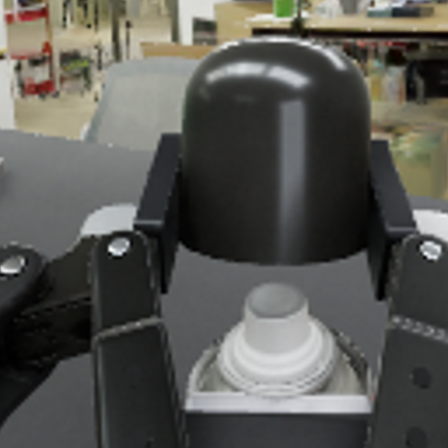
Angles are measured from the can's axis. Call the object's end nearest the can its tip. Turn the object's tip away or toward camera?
away

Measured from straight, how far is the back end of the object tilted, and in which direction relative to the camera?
13°, away from the camera

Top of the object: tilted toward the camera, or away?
Away

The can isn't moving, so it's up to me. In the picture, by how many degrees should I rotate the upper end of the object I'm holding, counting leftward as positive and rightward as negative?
5°

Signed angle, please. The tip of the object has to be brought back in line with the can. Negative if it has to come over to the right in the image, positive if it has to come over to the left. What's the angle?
-5°

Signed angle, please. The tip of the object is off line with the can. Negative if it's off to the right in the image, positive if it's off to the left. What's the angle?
5°

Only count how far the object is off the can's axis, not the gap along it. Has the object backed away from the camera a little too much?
Yes

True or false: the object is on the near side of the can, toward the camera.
False

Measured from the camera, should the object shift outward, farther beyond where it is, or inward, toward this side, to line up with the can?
Inward
